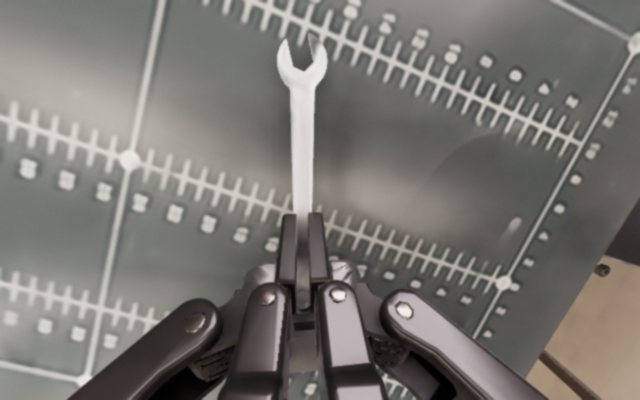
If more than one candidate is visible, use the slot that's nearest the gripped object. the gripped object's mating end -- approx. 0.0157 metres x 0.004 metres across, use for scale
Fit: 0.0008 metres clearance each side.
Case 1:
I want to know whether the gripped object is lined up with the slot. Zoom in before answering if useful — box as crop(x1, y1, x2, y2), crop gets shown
crop(240, 200, 390, 350)
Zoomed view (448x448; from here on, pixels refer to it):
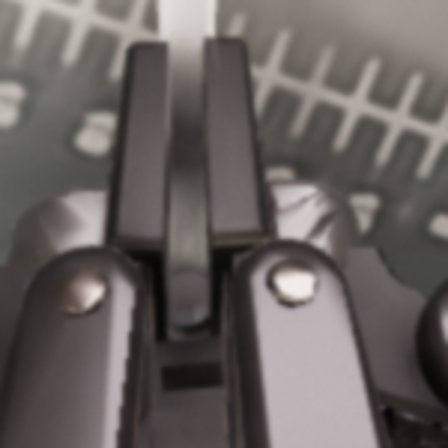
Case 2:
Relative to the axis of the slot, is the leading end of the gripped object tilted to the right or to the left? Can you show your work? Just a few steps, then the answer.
Leading end at (186,333)
50 mm back along its center line: (186,62)
If it were straight, that would be at (165,63)
The difference has a component of 21.0 px to the right
At about 6.17 px/mm, that's 21.0 / 6.17 = 3.4 mm
Its back end leans asin(3.4 / 50) = 4° that way, so its leading end points to the left
So: Left
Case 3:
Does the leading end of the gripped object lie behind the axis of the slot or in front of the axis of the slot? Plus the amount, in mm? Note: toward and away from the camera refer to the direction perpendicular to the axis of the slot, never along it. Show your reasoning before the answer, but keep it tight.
Leading end at (186,333), slot at (211,374)
Gap along the axis ≈ 1.8 mm
Pushed straight in, it lands at (186,342)
Its miss has a component of 35.5 px away from the viewer
Scale that way ≈ 4.2 px/mm
Offset = 35.5 / 4.2 = 8.5 mm
So: 8.5 mm behind
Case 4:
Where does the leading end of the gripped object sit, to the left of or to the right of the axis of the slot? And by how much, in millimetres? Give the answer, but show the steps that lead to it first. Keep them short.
Leading end at (186,333), slot at (211,374)
Gap along the axis ≈ 1.8 mm
Pushed straight in, it lands at (186,342)
Its miss has a component of 21.6 px to the left
Scale that way ≈ 5.84 px/mm
Offset = 21.6 / 5.84 = 3.7 mm
So: 3.7 mm left
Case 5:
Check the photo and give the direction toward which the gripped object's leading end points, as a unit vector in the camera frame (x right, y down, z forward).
[-0.02, 0.98, 0.20]
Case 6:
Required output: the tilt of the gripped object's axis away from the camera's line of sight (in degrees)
52
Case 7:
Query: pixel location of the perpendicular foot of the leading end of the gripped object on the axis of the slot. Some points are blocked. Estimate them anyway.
(210,365)
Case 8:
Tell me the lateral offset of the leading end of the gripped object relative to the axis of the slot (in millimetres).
9.2
